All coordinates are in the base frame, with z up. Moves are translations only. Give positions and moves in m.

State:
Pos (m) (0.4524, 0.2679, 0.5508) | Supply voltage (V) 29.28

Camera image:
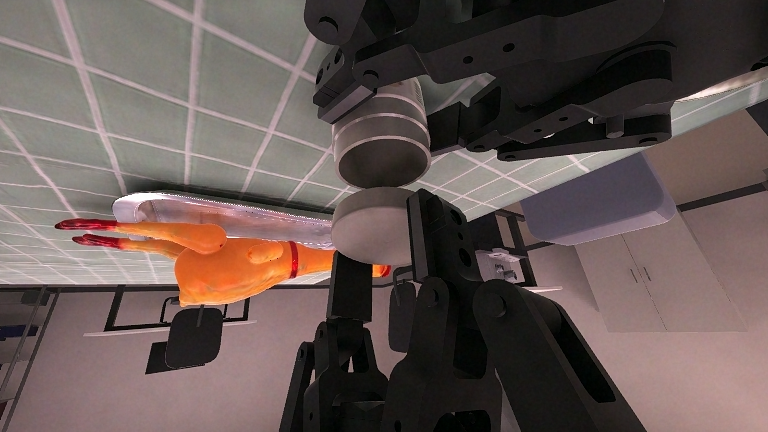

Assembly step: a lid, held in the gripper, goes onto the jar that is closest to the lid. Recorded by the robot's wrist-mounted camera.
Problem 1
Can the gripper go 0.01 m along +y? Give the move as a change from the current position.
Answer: (0.0000, 0.0100, 0.0000)
